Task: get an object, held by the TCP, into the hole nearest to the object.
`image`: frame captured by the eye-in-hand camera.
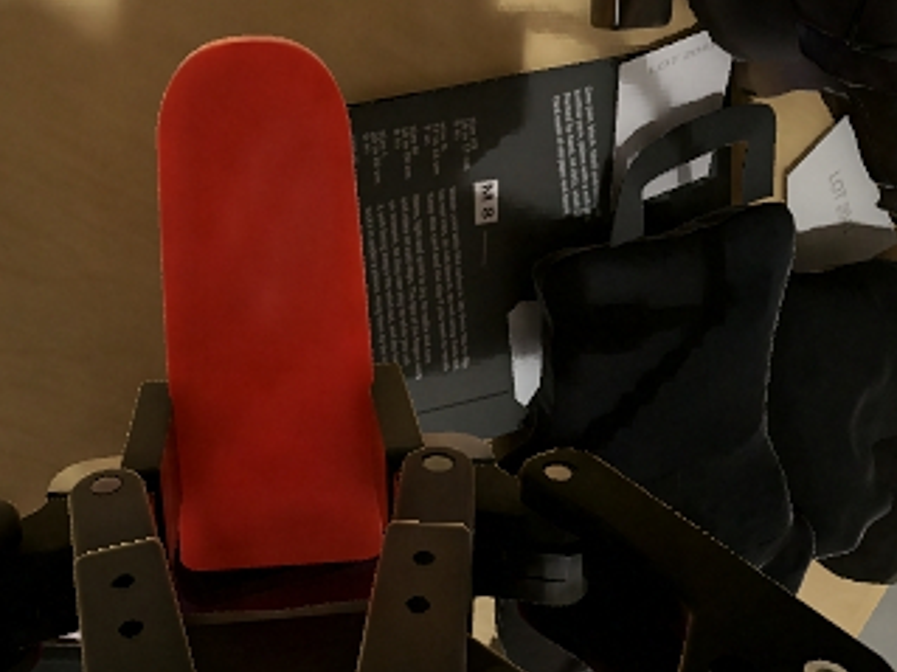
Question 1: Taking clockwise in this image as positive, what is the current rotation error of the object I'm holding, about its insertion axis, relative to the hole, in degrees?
+18°

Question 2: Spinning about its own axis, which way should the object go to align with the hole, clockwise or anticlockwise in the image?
It should go anticlockwise.

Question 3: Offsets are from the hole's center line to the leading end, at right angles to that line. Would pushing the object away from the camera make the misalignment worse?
No
